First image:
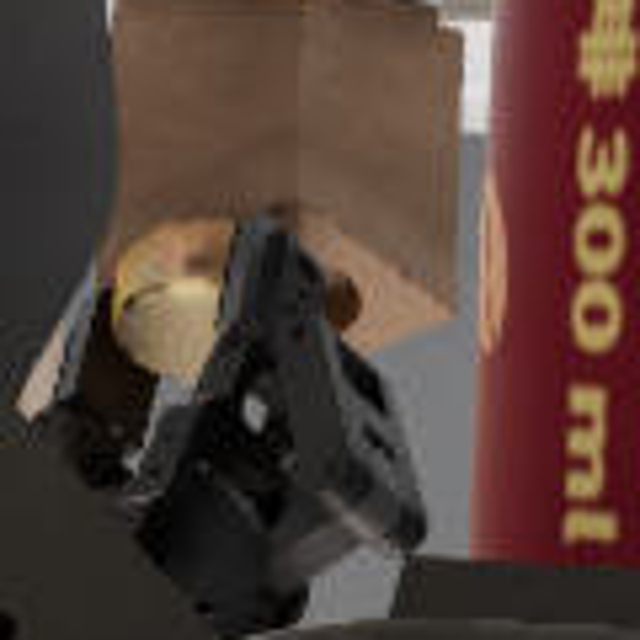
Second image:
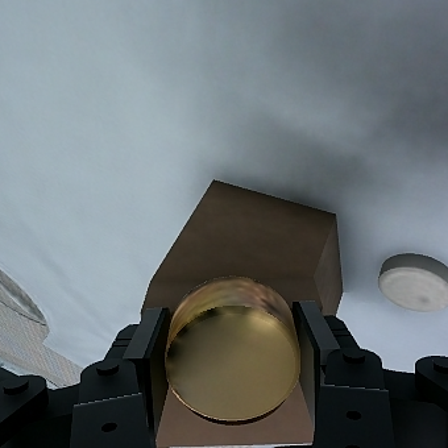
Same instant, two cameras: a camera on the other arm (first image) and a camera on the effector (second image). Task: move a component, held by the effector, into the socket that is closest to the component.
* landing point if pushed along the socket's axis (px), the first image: (206, 252)
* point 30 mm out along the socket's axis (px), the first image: (273, 408)
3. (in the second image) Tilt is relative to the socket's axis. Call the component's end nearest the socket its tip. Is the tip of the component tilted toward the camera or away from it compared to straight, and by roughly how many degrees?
Away from the camera, 3°
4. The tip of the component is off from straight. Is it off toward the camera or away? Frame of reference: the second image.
away
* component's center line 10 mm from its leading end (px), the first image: (203, 305)
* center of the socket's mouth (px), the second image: (233, 381)
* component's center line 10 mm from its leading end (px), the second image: (232, 350)
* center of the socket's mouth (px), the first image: (274, 301)
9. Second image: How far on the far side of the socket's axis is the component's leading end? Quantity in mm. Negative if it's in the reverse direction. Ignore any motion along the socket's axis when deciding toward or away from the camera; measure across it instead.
-25
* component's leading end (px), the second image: (232, 331)
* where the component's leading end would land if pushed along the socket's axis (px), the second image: (232, 321)
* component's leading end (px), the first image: (205, 271)
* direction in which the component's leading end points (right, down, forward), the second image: [-0.02, -0.33, 0.94]
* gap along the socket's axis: 5 mm
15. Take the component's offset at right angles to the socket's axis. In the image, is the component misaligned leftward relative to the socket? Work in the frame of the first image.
Yes
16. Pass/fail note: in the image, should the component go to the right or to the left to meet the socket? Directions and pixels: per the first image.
To the right
